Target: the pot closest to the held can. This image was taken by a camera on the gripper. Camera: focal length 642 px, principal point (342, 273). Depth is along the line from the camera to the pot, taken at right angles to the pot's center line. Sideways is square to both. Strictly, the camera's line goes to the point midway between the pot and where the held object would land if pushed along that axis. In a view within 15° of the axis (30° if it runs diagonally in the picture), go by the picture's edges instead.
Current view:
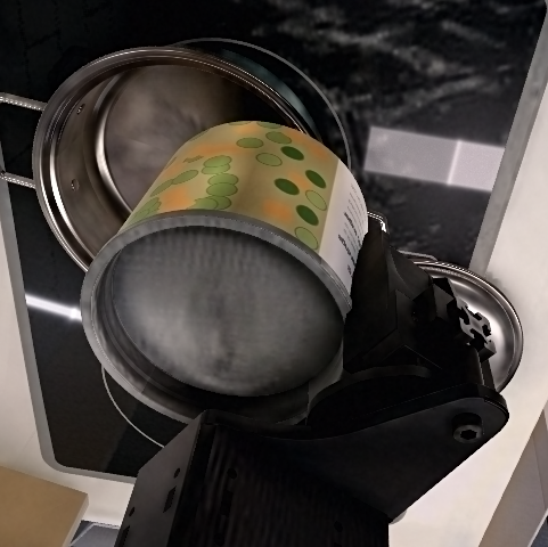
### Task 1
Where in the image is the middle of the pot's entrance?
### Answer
(184, 204)

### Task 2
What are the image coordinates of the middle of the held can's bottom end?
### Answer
(262, 221)

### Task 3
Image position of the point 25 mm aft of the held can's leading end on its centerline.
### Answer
(245, 267)

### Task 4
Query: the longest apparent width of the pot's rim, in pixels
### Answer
299

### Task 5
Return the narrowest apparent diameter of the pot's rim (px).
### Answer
241

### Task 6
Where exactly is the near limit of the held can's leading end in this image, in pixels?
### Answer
(309, 135)

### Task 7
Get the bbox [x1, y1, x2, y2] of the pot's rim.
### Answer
[44, 59, 326, 317]

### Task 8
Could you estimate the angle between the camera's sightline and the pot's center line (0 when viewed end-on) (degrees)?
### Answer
33

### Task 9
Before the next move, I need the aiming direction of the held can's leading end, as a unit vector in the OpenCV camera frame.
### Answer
[0.08, -0.57, 0.82]

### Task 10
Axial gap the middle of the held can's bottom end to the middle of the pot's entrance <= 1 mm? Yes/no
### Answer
No

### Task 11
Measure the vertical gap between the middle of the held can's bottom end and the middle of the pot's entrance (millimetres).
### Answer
10.7

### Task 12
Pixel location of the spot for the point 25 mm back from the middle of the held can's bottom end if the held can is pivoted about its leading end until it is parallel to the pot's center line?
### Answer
(245, 266)

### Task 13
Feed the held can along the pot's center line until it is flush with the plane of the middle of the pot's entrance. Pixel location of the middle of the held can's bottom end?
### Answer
(268, 205)

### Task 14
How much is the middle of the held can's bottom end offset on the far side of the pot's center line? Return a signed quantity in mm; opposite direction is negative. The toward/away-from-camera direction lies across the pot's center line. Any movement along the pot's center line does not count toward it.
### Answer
-14.0
